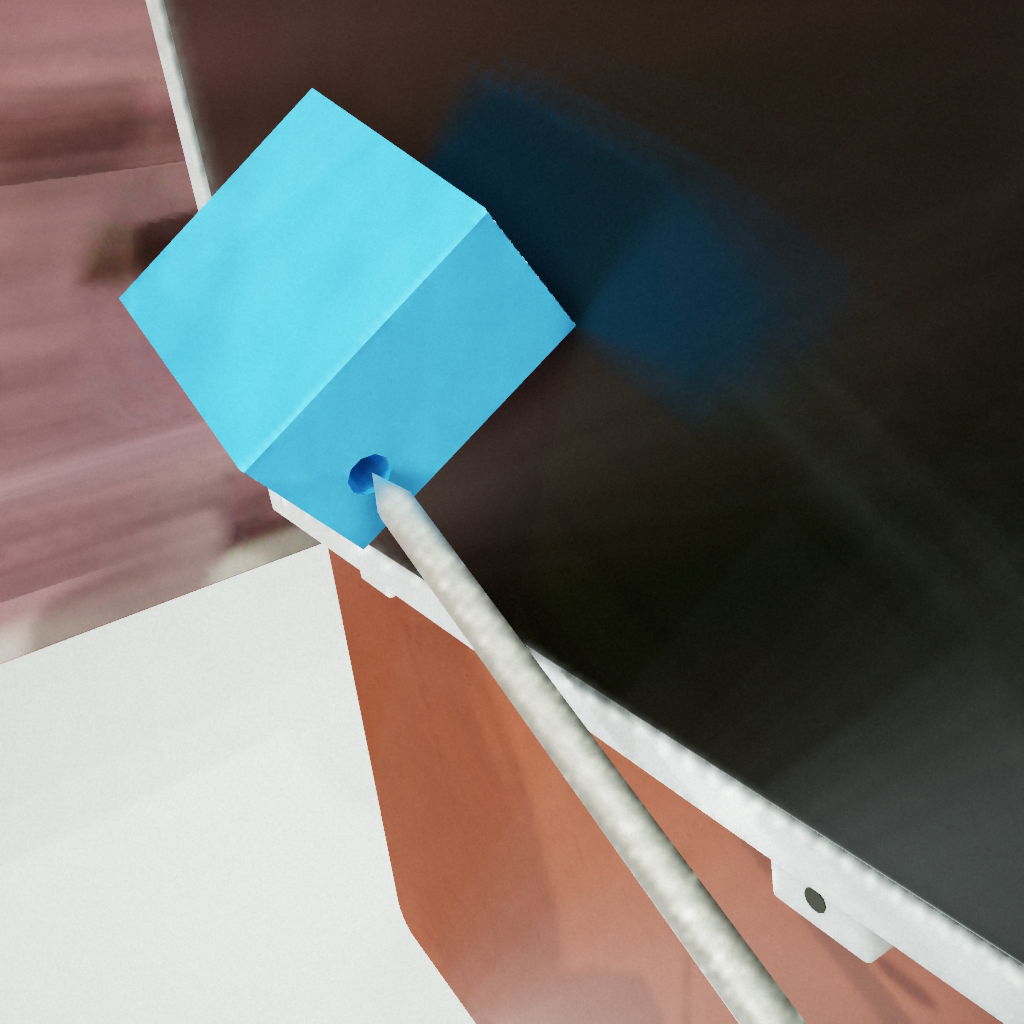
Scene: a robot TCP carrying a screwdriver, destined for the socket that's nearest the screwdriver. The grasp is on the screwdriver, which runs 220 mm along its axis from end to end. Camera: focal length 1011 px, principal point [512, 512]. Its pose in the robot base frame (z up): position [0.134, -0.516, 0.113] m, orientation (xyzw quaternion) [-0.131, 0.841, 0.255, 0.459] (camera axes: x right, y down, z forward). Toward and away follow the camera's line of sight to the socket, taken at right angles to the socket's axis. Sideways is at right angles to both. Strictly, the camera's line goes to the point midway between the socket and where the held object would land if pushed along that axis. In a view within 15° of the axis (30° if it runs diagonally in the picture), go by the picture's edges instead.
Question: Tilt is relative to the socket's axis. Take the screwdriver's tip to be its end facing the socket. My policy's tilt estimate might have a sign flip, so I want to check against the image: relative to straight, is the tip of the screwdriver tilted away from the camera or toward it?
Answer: The tip is tilted toward the camera.
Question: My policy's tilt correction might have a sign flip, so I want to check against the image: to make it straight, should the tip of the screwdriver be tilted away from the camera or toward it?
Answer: The tip should be tilted away from the camera.
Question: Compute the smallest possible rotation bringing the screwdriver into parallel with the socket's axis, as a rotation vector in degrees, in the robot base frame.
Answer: [0, 1, 10]
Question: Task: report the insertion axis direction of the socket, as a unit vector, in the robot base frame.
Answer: [0.99, -0.12, 0.00]
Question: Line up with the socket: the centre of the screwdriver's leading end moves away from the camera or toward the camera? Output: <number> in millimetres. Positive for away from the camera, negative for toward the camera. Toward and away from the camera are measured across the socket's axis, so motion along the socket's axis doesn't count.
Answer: 0.2
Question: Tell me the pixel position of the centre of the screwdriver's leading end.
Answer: [371, 472]
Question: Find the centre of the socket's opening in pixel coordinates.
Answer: [369, 474]
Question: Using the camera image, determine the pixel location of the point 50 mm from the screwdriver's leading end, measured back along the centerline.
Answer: [616, 808]
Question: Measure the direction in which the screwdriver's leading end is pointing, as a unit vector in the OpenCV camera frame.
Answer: [-0.54, -0.67, 0.50]
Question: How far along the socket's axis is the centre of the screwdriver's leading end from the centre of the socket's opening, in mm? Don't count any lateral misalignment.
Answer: 0.0 mm
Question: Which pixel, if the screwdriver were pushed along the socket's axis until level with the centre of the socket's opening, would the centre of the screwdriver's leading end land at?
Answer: [371, 472]
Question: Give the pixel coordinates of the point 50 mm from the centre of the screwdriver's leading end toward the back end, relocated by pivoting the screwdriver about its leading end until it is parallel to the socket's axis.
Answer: [622, 764]
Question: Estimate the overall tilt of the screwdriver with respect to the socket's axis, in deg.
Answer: 10°
